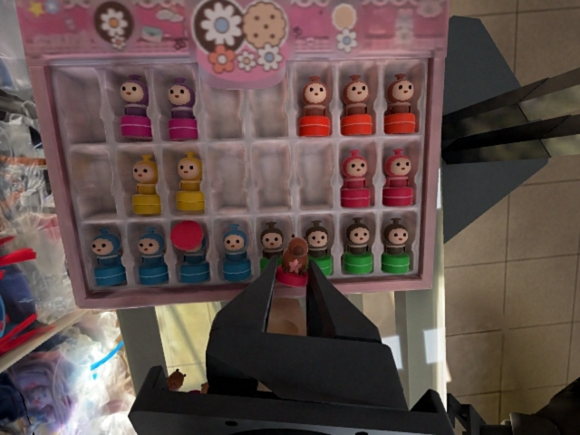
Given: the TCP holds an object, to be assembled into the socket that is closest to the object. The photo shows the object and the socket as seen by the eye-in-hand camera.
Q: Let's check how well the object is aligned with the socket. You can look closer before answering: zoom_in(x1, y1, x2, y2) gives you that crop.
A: zoom_in(230, 230, 380, 380)
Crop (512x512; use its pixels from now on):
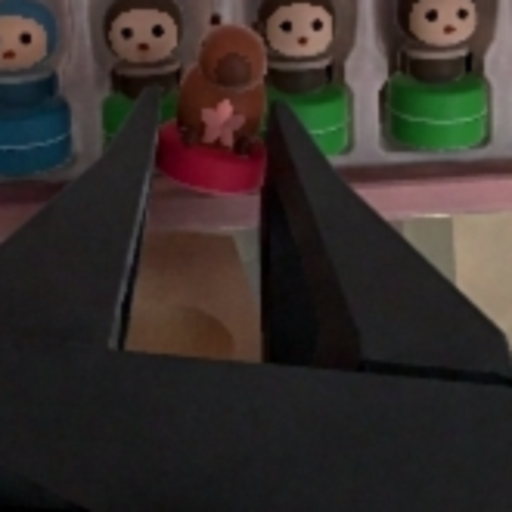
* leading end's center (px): [207, 168]
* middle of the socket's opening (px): [169, 338]
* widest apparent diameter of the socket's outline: 131 px
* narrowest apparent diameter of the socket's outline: 76 px
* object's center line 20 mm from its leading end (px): [227, 73]
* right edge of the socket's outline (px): [235, 347]
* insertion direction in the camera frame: [-0.12, 0.98, 0.15]
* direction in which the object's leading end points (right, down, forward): [-0.19, 0.97, 0.17]
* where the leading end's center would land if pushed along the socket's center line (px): [185, 334]
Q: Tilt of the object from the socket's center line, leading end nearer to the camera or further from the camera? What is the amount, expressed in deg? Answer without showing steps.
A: 1° further
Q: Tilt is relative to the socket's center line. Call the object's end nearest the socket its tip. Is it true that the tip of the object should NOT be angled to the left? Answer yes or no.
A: yes
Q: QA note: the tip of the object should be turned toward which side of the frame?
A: Right
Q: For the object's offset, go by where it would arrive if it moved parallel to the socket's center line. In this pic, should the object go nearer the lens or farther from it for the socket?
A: Nearer
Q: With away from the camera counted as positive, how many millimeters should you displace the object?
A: -2.3 mm
